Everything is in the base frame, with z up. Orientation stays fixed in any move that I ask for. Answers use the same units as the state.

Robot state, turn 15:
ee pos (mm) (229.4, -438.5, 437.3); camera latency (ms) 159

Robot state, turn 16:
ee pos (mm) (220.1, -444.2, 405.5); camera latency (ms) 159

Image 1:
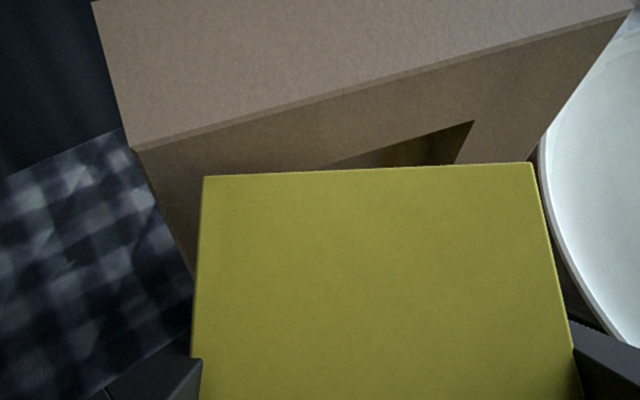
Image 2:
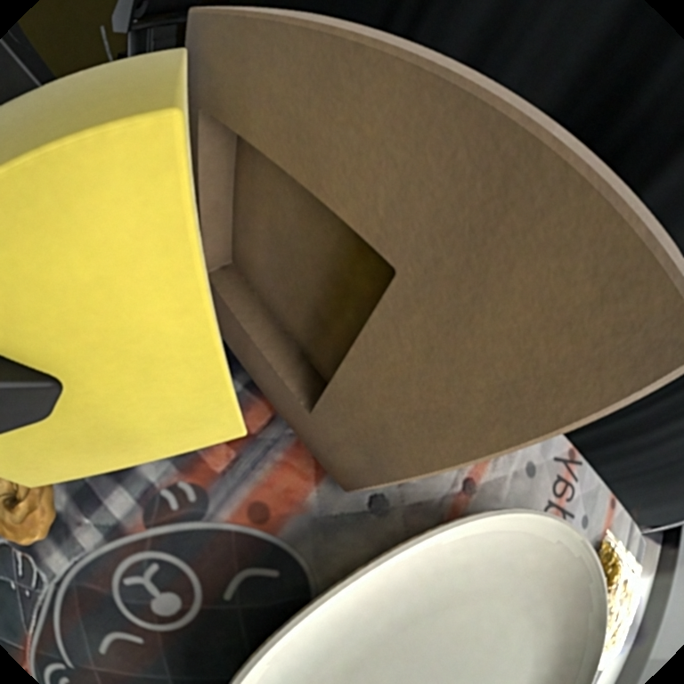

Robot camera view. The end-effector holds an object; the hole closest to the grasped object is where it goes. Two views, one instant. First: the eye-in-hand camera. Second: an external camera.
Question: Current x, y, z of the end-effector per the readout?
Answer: (220.1, -444.2, 405.5)
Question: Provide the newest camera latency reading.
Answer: 159 ms
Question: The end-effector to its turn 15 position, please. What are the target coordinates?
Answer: (229.4, -438.5, 437.3)
